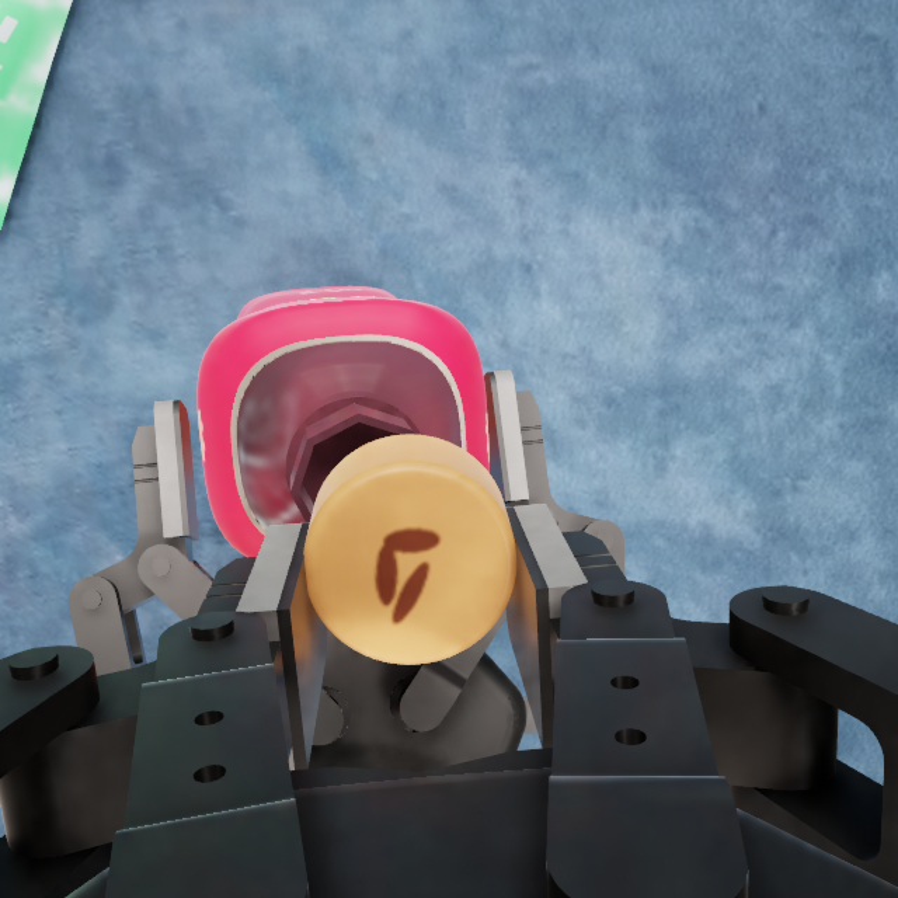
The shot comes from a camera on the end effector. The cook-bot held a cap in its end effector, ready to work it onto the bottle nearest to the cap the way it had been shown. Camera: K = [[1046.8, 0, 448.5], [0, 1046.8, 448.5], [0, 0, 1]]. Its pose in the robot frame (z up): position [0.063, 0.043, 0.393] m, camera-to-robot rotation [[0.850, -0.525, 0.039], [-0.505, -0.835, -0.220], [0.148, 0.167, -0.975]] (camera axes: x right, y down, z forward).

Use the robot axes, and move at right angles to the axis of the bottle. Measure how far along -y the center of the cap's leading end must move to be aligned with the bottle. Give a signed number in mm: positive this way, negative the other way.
-5.6
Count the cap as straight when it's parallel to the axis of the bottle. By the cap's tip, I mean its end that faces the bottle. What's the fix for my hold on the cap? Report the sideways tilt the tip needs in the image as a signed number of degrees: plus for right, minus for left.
-6°
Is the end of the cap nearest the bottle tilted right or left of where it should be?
right
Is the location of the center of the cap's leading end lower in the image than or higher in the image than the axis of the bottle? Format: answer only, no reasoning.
lower
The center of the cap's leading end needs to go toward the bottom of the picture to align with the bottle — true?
no
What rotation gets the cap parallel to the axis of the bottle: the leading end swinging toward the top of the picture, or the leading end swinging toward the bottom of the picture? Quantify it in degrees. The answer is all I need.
down, 3°
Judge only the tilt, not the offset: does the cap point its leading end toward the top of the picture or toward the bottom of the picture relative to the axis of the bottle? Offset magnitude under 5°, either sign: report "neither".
neither
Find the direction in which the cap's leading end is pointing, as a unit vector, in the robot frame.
[0.12, -0.01, -0.99]
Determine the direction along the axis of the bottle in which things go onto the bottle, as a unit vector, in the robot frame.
[0.00, 0.00, -1.00]
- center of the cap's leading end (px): (409, 529)
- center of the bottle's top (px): (364, 486)
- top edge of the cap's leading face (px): (409, 433)
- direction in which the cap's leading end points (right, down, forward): [-0.04, -0.22, 0.98]
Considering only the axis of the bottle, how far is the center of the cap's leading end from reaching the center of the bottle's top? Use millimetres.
Hard to tell from nearly end-on: probably 2 to 21 mm. A side view would help.
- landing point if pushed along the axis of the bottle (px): (397, 503)
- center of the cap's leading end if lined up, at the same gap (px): (372, 510)
